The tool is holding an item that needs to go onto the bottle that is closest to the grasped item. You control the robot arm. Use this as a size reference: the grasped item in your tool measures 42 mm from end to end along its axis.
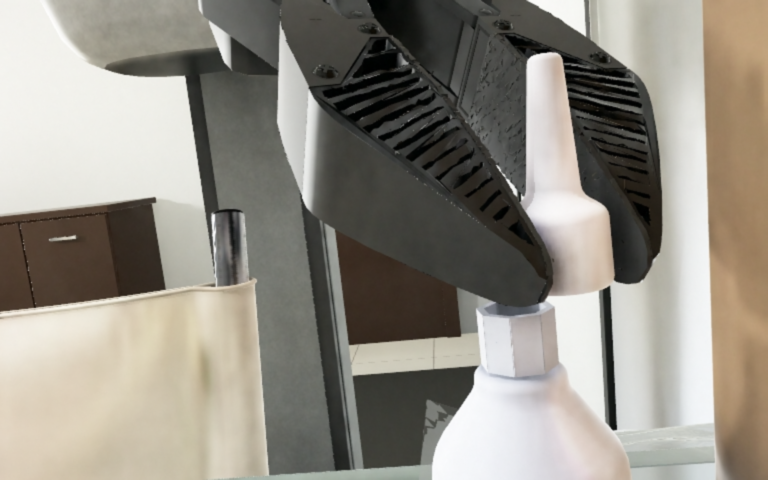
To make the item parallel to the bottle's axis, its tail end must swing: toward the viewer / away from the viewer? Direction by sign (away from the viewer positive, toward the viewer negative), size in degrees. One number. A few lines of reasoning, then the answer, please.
If it were straight, the item would be seen about 77° from end-on
It's seen about 76° from end-on
Its tail end leans 77 - 76 = 1° toward the viewer, so its leading end points away from the viewer
So: 1
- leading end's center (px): (559, 285)
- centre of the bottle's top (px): (514, 307)
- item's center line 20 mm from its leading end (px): (552, 179)
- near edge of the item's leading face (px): (563, 298)
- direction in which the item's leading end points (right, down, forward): [0.11, 0.98, 0.14]
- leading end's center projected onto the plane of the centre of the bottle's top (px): (561, 304)
